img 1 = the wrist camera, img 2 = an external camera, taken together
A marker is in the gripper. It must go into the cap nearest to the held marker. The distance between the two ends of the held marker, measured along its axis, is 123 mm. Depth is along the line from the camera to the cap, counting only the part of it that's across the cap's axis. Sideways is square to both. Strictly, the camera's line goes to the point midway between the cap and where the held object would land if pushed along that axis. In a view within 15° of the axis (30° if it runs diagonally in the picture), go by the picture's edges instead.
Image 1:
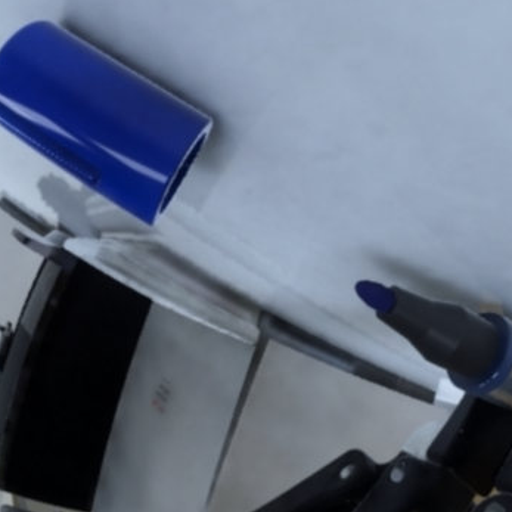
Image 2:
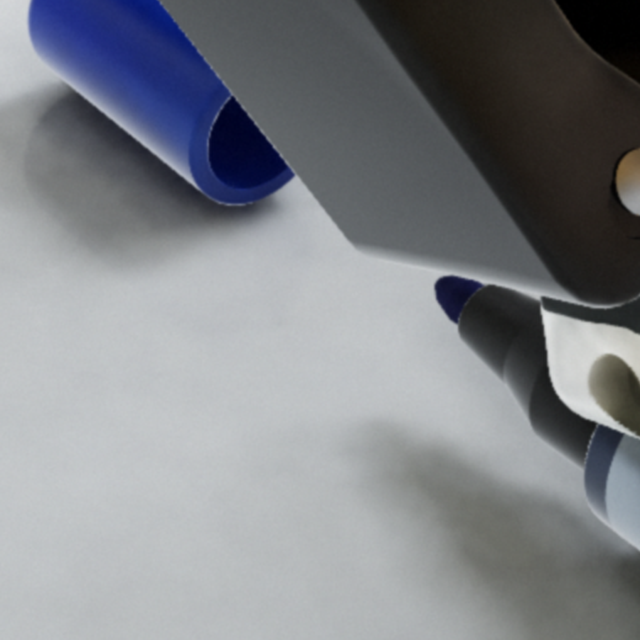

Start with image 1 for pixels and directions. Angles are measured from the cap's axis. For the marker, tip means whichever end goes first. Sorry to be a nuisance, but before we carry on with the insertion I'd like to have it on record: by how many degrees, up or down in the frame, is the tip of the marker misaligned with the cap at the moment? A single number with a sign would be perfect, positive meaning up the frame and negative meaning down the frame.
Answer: +2°
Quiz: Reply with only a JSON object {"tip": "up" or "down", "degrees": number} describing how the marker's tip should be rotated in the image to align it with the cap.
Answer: {"tip": "down", "degrees": 2}
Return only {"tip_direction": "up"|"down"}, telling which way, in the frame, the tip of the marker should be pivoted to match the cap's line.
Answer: {"tip_direction": "down"}
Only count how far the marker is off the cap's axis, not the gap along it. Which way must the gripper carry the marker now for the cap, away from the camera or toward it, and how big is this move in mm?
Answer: Toward the camera, 3.0 mm.
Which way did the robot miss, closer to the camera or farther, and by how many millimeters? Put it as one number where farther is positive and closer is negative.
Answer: +3.0 mm
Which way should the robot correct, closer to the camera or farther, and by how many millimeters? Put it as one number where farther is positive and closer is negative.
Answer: -3.0 mm
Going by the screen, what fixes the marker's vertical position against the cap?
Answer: Bring it higher
